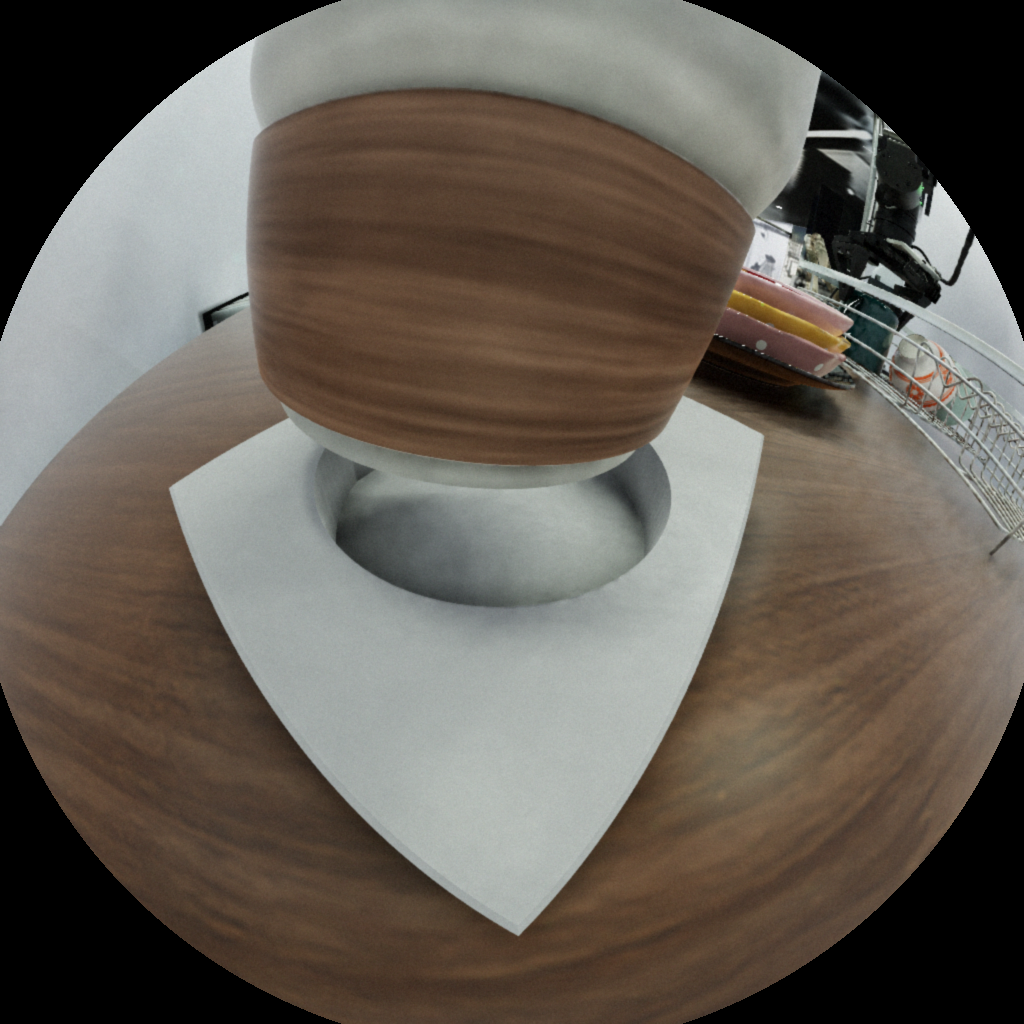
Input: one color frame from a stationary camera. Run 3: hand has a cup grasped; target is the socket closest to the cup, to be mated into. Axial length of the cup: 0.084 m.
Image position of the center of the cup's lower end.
(467, 366)
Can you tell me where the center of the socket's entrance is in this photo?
(494, 449)
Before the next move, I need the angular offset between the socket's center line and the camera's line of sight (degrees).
56
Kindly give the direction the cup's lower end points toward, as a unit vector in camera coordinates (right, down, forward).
[-0.21, 0.67, 0.71]
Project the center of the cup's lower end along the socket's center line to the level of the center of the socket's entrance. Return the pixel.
(466, 446)
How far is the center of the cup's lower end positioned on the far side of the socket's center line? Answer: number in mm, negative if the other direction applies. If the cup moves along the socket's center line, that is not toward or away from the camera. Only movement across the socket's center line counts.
0.8
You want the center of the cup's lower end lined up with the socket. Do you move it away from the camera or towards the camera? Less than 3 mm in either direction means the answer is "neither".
neither
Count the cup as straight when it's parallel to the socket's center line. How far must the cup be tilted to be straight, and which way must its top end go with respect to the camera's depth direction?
3 degrees, top end away from the camera
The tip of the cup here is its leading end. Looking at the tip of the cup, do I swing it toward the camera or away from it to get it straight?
Toward
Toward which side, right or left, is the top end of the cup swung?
right
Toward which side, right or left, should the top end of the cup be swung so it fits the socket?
left
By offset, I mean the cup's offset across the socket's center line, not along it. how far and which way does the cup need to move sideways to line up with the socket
5.7 mm right
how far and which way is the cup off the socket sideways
5.7 mm left
